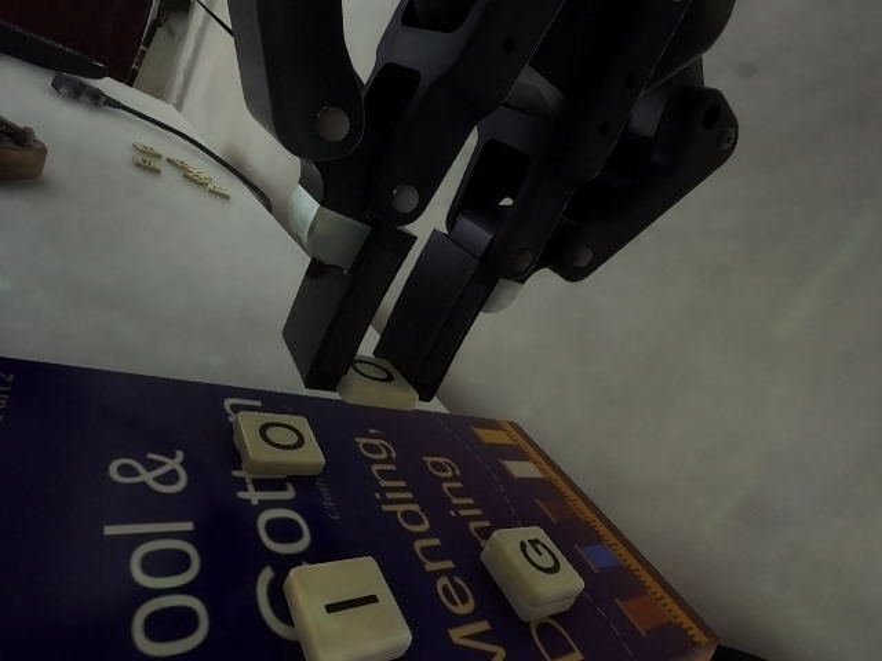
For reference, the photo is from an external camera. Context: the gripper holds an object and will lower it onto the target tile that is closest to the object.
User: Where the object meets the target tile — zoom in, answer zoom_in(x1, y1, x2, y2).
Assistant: zoom_in(180, 361, 480, 661)
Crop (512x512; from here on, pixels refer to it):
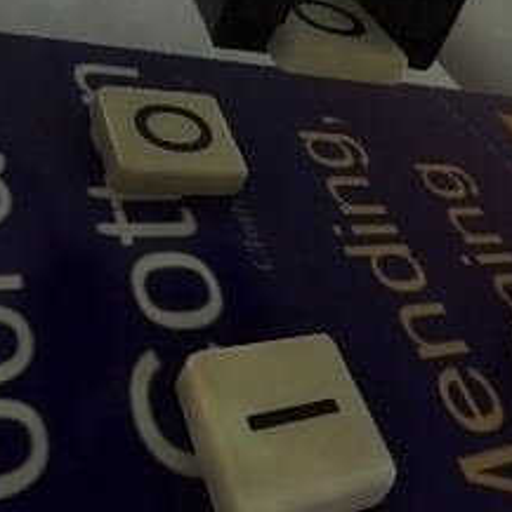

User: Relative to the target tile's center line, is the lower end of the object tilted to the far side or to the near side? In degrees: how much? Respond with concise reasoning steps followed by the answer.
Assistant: If it were straight, the object would be seen about 65° from end-on
It's seen about 68° from end-on
Its top leans 68 - 65 = 3° to the far side, so its lower end points to the near side
=> near side, 3°

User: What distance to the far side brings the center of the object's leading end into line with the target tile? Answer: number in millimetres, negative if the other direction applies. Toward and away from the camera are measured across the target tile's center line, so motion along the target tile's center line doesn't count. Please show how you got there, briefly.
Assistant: Lower end at (315, 43), target tile at (174, 127)
Gap along the axis ≈ 22.7 mm
Pushed straight on, it lands at (251, 168)
Its miss has a component of 7.7 px to the near side
Scale that way ≈ 4.02 px/mm
Offset = 7.7 / 4.02 = 1.9 mm
=> 1.9

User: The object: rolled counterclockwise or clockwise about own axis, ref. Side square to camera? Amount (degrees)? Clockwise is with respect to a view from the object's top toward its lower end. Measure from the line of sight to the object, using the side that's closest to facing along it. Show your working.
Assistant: Across its lower end, its midline runs from (254, 34) to (371, 52)
Square to the camera, that would run from (251, 17) to (378, 70)
So it's rolled about 34° counterclockwise
=> counterclockwise, 34°

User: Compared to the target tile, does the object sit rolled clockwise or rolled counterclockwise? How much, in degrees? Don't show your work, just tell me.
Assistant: clockwise, 1°

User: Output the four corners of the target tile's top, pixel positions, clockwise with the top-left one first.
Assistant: (95, 81), (215, 92), (253, 173), (122, 170)

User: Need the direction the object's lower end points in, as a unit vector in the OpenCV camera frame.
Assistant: [-0.41, 0.89, 0.21]
